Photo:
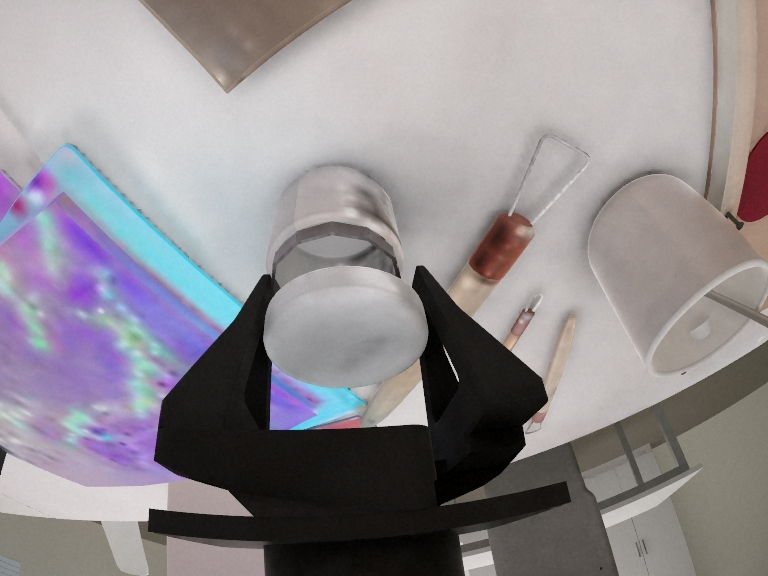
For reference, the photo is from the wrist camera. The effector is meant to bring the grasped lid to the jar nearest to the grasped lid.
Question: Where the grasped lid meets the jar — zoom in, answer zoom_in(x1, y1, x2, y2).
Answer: zoom_in(170, 150, 460, 440)
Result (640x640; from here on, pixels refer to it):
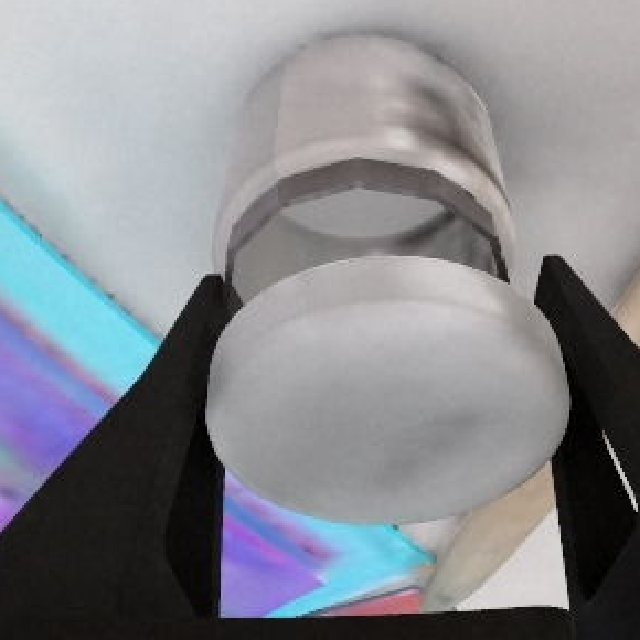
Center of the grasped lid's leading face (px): (386, 386)
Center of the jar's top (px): (365, 300)
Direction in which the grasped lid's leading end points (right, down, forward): [-0.11, -0.71, 0.69]
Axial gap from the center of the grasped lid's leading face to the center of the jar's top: 19.1 mm
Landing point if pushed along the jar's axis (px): (382, 308)
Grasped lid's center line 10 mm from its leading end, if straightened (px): (389, 432)

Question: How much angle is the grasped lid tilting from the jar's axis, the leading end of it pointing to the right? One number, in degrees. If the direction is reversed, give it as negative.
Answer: -0.1

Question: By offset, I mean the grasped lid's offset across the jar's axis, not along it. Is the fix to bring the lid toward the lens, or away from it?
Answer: Toward the lens, 2.3 mm.

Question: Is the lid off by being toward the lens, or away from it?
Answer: Away from the lens, 2.3 mm.

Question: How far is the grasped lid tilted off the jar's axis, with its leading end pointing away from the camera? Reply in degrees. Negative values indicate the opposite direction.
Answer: -1.1

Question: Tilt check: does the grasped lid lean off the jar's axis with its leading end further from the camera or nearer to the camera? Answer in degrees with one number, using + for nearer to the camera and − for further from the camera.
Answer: 1.1
